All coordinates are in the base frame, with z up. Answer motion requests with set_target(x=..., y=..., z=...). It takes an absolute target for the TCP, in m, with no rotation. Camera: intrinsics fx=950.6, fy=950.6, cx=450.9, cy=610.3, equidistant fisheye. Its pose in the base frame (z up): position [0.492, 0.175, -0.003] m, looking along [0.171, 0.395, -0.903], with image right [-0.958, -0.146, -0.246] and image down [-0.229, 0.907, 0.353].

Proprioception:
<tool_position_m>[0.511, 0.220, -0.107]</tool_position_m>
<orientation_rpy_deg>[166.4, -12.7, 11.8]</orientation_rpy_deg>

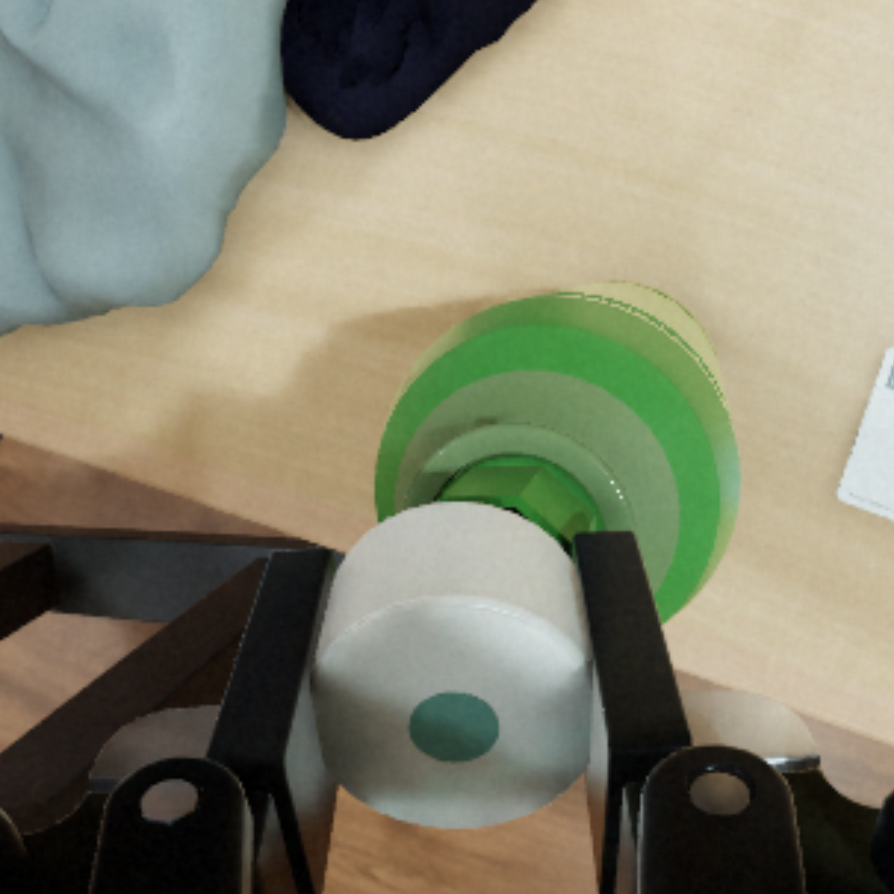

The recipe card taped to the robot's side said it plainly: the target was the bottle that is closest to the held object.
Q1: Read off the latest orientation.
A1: [166.4, -12.7, 11.8]
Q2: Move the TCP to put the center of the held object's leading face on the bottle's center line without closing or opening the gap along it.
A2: set_target(x=0.509, y=0.218, z=-0.107)
